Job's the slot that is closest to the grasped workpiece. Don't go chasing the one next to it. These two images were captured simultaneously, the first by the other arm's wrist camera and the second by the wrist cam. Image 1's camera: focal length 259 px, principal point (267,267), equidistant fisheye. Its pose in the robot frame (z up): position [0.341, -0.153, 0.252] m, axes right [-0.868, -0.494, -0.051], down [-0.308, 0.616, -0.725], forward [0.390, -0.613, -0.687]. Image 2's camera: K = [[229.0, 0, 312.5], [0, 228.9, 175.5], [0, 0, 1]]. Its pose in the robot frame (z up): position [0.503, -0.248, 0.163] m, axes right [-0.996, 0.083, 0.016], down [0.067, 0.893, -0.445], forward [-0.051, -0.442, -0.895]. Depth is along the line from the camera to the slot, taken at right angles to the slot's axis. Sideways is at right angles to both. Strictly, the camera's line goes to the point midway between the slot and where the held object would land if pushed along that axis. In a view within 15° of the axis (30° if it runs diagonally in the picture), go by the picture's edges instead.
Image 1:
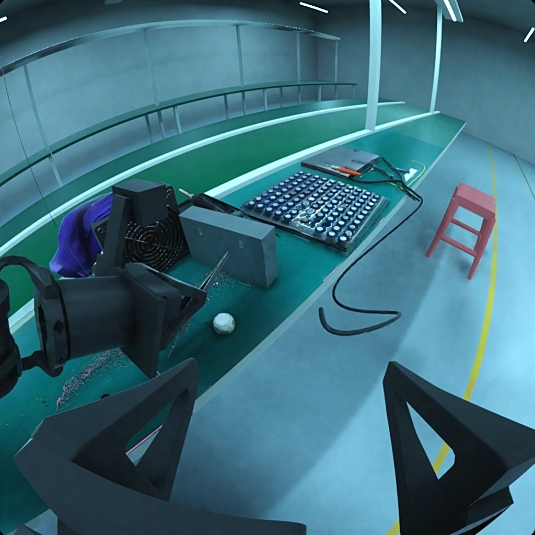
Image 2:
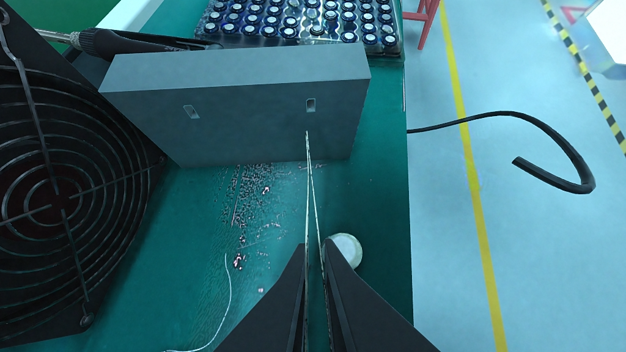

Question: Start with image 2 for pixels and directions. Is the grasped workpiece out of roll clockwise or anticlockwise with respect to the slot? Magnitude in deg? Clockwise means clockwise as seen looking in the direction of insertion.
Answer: Unclear from this view: probably between 14° clockwise and 15° anticlockwise. I'd look again from closer, or from another side.

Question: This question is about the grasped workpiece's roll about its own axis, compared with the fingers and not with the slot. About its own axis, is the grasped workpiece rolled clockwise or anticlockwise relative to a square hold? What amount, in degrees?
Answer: Can't tell exactly from this view: somewhere between 4° clockwise and 24° anticlockwise. A closer look or another angle would help.

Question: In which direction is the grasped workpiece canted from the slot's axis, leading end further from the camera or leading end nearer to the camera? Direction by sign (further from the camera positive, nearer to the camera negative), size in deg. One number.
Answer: -16

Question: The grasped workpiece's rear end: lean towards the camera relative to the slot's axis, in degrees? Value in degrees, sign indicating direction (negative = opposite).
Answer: -16
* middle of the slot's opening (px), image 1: (240,244)
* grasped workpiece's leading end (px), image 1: (229,252)
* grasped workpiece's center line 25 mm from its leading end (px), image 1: (217,270)
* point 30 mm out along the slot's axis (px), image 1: (225,259)
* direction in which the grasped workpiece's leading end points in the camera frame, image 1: [0.47, -0.79, 0.39]
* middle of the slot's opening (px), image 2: (310,105)
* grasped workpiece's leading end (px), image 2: (306,132)
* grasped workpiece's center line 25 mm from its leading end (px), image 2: (309,179)
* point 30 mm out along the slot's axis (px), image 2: (314,150)
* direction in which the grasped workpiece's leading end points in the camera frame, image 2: [-0.06, -0.98, 0.17]
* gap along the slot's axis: 19 mm
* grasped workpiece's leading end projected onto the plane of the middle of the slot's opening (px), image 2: (304,105)
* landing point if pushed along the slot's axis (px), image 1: (238,243)
